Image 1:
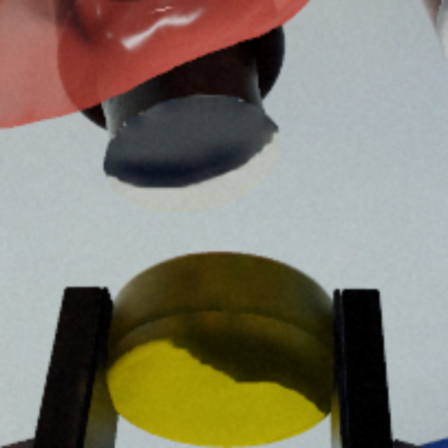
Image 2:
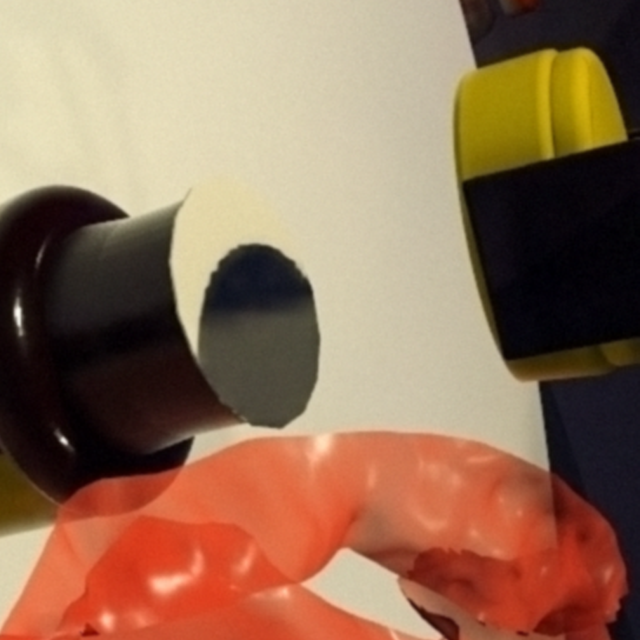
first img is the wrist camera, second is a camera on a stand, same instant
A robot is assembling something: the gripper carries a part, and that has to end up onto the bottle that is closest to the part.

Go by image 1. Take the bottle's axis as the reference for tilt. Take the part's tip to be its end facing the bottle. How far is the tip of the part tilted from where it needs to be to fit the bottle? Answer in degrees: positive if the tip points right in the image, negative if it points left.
+12°

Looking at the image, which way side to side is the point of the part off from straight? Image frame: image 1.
Right

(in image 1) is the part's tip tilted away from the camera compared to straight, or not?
yes

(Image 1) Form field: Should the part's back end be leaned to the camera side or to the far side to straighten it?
The back end should be leaned 7° to the far side.
